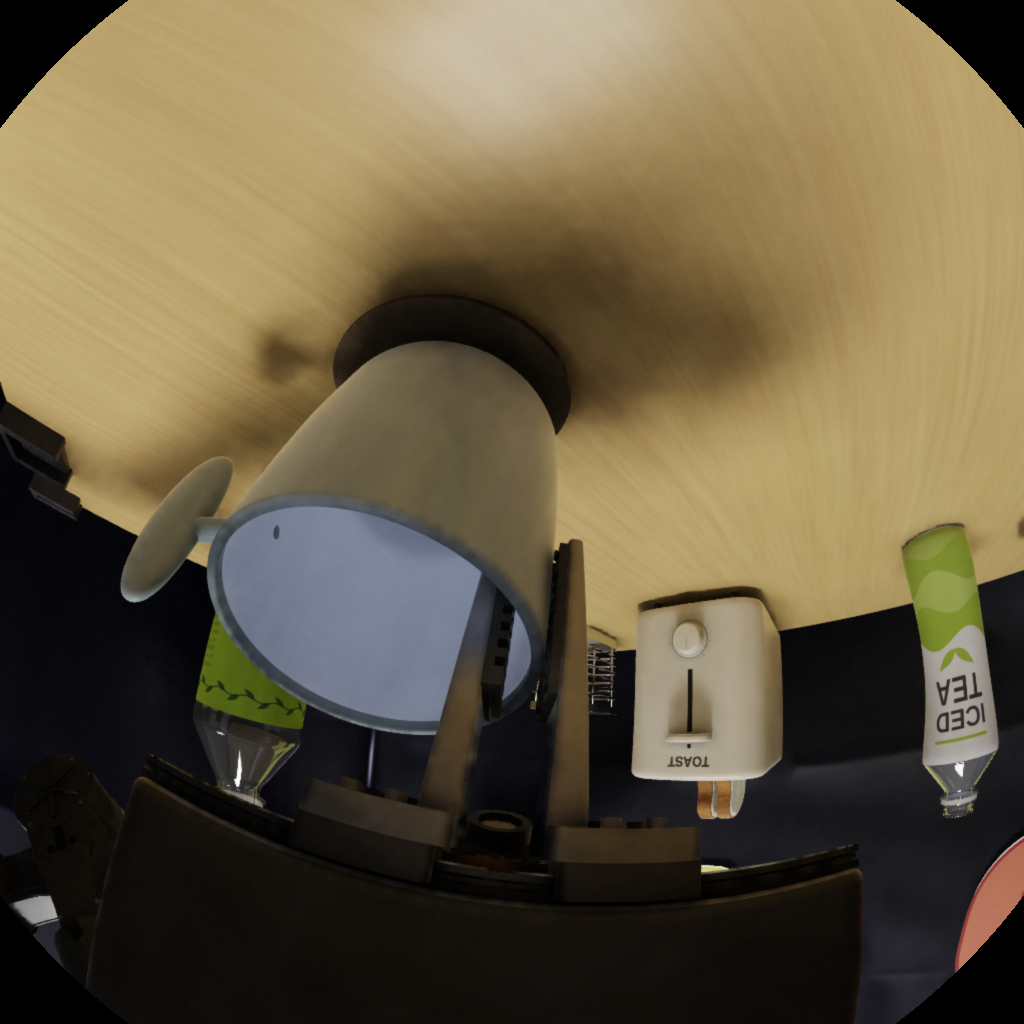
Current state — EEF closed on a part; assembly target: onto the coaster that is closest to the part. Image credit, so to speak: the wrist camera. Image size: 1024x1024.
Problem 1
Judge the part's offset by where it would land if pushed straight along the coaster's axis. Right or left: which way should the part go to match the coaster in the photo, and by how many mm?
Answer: Left, 2.0 mm
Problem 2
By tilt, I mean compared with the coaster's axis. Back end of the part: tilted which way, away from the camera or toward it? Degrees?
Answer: Toward the camera, 28°
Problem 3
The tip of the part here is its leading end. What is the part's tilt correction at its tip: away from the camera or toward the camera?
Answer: The tip needs 28° toward the camera.
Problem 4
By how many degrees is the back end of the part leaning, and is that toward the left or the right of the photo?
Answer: 5°, toward the left.
